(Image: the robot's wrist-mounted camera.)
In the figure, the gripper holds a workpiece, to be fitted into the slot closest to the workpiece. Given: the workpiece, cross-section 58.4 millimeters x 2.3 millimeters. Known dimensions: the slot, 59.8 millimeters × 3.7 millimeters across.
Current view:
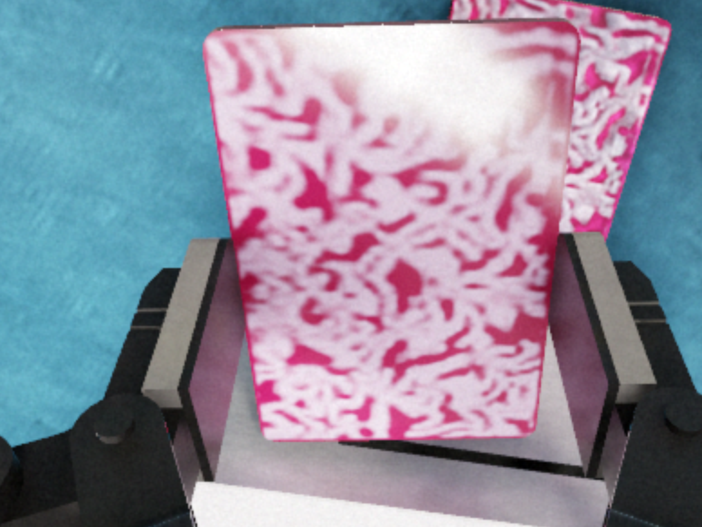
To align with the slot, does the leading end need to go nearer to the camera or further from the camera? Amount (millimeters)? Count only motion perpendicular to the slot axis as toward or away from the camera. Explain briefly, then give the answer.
Leading end at (398, 435), slot at (490, 459)
Gap along the axis ≈ 8.4 mm
Pushed straight in, it lands at (391, 466)
Its miss has a component of 34.8 px nearer to the camera
Scale that way ≈ 2.79 px/mm
Offset = 34.8 / 2.79 = 12.5 mm
Final answer: 12.5 mm further
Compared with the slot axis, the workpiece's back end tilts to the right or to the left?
left
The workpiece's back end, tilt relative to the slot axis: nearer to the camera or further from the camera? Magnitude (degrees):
11° nearer
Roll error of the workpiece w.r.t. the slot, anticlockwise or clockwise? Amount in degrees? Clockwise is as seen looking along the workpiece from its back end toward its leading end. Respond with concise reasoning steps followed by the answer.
Across its leading end, its midline runs from (266, 437) to (530, 433)
Matched to the slot, that would run from (266, 437) to (531, 434)
So it's rolled about 1° anticlockwise
Final answer: 1° anticlockwise
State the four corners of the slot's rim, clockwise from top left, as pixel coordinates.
(362, 436), (613, 471), (617, 482), (362, 446)
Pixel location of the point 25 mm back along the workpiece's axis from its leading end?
(396, 345)
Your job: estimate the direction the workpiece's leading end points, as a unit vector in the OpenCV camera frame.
[0.03, 0.84, 0.54]
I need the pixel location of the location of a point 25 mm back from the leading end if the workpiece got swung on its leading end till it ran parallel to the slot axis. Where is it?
(419, 336)
